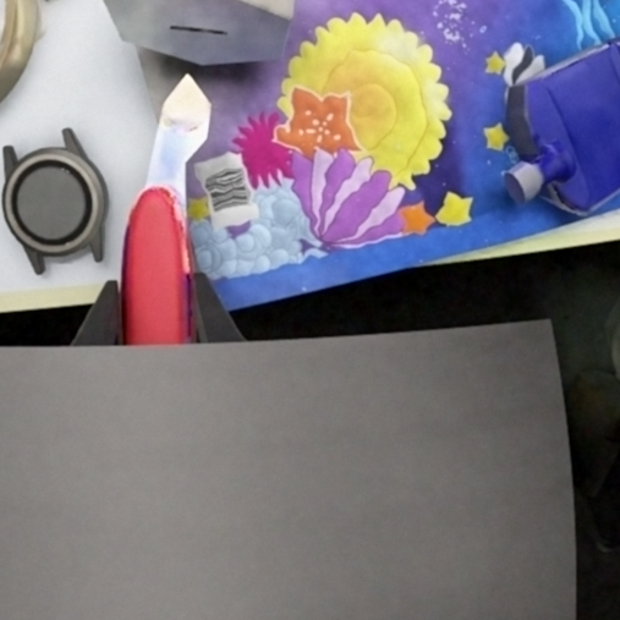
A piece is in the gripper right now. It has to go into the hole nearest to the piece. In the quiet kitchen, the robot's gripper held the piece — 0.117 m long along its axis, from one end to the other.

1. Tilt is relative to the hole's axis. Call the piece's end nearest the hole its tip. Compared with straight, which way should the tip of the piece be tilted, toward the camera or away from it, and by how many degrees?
Away from the camera, 16°
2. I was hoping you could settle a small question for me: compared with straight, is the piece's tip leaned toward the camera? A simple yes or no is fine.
Yes
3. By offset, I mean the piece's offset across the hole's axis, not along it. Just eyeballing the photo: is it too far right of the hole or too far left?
It's too far left.
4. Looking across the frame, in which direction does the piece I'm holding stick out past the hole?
To the left.
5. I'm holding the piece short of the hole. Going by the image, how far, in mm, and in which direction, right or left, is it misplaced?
0.7 mm, left
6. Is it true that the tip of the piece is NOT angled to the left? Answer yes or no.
no
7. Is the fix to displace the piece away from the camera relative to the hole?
No
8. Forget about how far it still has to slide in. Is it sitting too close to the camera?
No
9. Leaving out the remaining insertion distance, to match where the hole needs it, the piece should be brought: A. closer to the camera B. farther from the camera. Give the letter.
A
